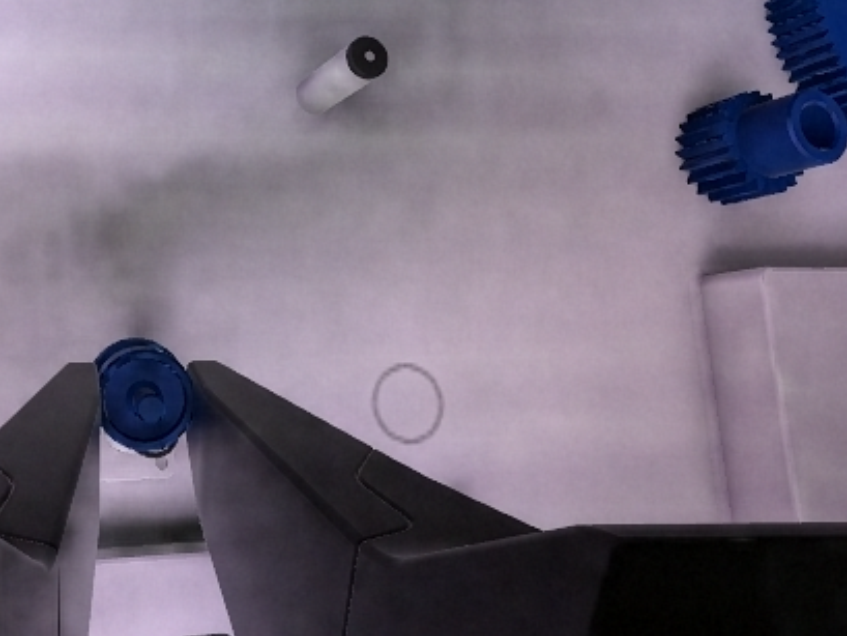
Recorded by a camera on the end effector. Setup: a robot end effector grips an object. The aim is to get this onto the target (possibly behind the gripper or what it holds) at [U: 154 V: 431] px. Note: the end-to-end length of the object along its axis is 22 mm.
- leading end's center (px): [135, 386]
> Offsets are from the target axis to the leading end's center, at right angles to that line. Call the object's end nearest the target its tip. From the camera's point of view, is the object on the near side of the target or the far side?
The near side.
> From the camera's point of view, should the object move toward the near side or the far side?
Toward the far side.
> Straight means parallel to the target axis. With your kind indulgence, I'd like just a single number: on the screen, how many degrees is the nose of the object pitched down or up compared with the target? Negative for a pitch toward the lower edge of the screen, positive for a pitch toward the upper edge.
+9°
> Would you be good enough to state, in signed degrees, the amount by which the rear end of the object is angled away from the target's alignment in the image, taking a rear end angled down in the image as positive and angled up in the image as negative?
+9°
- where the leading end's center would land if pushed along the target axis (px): [128, 386]
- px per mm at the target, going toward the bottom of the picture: 6.5
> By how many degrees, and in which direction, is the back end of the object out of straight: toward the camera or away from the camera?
12°, toward the camera
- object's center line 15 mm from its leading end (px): [145, 400]
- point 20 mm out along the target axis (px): [204, 438]
